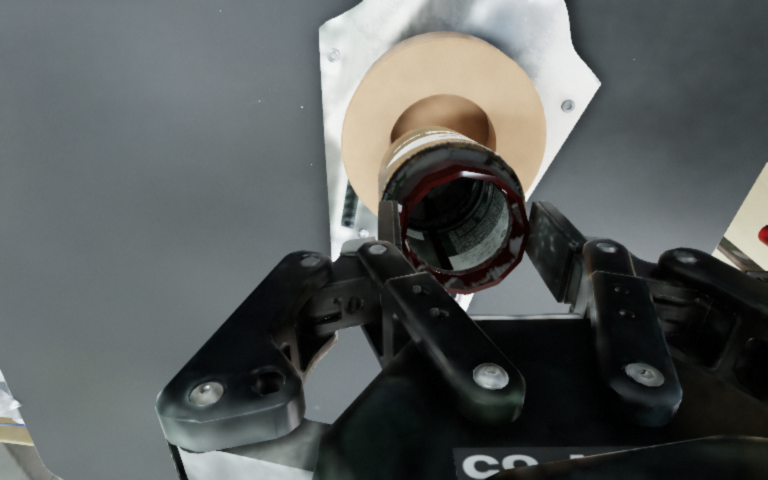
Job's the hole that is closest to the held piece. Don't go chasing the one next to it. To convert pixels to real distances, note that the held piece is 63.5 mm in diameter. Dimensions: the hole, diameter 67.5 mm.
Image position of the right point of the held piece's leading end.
(478, 170)

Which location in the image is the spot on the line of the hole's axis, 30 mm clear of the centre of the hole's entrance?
(444, 166)

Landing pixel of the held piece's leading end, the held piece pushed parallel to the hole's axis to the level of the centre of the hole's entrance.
(428, 169)

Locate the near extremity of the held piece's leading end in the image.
(421, 129)

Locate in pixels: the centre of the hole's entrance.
(441, 149)

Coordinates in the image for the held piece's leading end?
(429, 178)

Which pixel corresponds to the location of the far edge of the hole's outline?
(447, 197)

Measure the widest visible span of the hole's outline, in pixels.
109

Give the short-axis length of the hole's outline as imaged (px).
102

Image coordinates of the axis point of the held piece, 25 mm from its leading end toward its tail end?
(434, 186)

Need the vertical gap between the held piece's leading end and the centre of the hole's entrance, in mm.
16.0

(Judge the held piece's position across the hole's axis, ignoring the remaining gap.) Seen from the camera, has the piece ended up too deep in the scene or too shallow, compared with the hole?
Too deep

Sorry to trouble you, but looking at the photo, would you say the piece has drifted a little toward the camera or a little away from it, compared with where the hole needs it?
away

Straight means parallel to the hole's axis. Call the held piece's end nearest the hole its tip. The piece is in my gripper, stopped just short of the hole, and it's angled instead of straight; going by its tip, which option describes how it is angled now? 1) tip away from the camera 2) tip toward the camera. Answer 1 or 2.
1

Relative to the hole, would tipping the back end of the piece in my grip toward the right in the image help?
No

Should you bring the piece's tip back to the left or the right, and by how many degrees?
The right, 6°

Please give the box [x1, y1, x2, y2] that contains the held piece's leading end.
[380, 128, 478, 225]
